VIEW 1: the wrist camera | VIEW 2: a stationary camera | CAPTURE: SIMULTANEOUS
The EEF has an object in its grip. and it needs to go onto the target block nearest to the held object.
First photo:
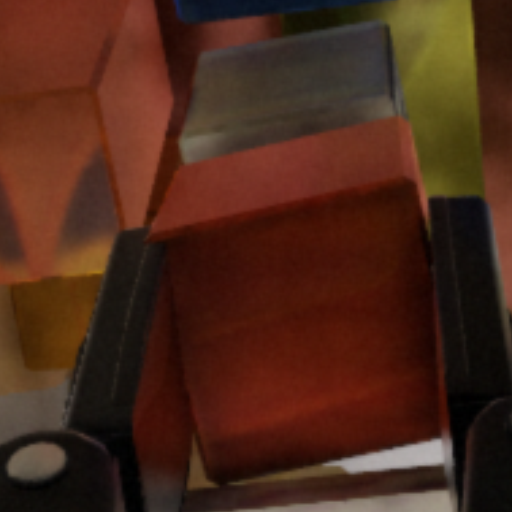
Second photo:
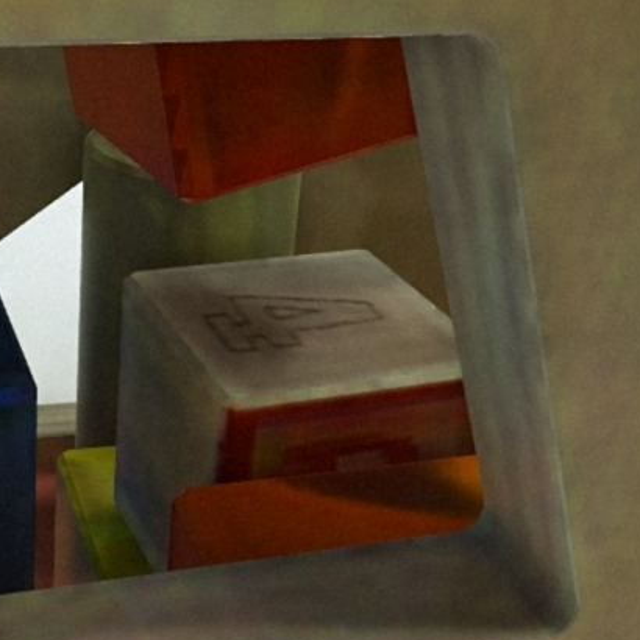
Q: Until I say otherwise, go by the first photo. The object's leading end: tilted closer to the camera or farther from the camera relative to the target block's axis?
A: Farther

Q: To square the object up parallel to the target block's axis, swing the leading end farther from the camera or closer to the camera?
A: Closer

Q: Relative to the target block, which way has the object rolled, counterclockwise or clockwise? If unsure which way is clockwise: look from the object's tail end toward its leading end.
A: Counterclockwise

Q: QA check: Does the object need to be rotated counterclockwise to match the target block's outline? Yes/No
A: No

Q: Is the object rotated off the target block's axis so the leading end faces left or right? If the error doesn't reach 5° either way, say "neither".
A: neither

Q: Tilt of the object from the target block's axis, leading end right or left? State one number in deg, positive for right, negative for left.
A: 1

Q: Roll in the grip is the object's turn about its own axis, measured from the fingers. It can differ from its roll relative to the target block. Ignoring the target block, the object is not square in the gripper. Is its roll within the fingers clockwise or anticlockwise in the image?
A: Anticlockwise

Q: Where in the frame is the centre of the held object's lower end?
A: (317, 250)

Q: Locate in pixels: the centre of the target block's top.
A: (297, 176)

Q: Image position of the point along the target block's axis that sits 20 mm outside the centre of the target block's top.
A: (293, 251)

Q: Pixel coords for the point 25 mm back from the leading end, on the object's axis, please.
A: (309, 325)

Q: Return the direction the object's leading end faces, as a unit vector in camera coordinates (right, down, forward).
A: [0.03, -0.20, 0.98]

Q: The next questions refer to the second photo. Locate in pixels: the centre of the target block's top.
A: (255, 320)

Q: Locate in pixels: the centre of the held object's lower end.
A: (266, 118)

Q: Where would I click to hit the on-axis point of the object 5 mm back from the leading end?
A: (259, 67)

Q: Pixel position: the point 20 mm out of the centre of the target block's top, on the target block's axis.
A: (272, 125)

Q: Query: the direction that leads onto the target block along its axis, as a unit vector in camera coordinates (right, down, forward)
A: [-0.06, 0.91, 0.41]

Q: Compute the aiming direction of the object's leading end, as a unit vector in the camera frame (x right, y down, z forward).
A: [0.14, 0.88, 0.45]

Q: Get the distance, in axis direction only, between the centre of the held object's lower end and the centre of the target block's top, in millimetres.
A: 19.7 mm

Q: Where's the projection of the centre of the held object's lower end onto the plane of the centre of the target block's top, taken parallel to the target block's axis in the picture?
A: (249, 308)

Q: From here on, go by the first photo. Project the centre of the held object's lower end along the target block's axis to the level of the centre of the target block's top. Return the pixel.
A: (319, 176)
